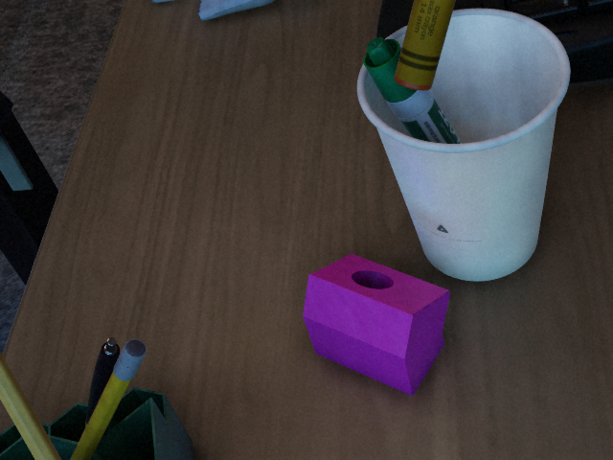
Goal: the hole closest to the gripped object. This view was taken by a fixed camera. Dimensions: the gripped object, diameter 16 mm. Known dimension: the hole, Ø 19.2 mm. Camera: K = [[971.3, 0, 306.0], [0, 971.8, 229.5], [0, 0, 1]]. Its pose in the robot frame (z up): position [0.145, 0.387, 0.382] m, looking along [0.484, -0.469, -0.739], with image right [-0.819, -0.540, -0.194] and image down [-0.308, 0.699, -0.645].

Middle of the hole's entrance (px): (372, 279)
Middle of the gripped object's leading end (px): (412, 84)
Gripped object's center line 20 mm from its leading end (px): (424, 37)
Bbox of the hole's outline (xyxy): [351, 270, 393, 289]
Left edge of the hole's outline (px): (351, 275)
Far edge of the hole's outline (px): (374, 271)
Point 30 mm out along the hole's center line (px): (383, 217)
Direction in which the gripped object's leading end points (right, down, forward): [-0.21, 0.88, 0.42]
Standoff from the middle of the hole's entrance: 91.2 mm
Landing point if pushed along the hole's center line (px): (377, 284)
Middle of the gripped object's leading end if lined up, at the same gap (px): (407, 81)
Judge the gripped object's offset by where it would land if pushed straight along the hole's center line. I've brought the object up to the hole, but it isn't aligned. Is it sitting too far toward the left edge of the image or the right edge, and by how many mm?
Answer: The right edge, 2.4 mm
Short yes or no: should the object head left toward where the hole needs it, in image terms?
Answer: Yes
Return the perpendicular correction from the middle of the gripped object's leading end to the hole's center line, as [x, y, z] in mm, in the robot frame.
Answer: [4.0, -2.2, -1.5]
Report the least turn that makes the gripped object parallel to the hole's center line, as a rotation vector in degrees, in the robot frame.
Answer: [1, 5, 3]
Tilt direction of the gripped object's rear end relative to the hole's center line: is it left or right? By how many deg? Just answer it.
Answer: 4.9° right
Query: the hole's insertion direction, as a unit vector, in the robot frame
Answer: [0.00, 0.55, -0.84]
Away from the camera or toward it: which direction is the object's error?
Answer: Toward the camera.
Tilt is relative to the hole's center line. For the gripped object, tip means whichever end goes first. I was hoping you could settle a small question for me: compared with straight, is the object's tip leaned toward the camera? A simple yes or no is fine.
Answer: No
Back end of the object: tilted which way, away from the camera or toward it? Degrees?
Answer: Toward the camera, 3.1°
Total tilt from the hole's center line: 5.8°
